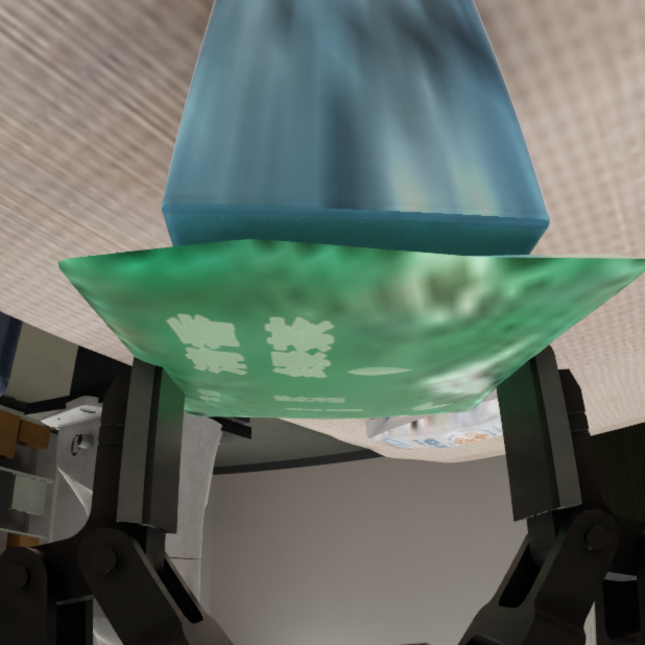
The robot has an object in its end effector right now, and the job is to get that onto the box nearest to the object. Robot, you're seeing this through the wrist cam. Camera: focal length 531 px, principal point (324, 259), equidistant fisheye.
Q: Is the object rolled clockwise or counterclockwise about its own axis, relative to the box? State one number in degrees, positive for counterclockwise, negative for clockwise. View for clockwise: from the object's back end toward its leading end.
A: 0

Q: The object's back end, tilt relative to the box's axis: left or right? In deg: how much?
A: right, 1°

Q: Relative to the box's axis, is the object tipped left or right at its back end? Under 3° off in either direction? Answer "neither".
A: neither

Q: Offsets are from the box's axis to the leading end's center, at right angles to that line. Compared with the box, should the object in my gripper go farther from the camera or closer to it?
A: It should go farther from the camera.

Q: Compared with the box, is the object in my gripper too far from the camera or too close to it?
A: It's too close to the camera.

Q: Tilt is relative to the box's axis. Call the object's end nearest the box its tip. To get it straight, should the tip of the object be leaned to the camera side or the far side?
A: Lean it 2° to the far side.

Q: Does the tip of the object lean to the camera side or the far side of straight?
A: It leans to the camera side, by 2°.

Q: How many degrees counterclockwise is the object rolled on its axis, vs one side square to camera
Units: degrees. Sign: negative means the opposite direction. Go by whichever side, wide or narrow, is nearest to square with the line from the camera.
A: -6
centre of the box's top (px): (342, 319)
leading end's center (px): (343, 352)
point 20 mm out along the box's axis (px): (344, 404)
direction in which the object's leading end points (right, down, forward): [-0.02, -0.87, 0.49]
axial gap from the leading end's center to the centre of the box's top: 10.1 mm
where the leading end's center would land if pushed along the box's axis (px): (342, 310)
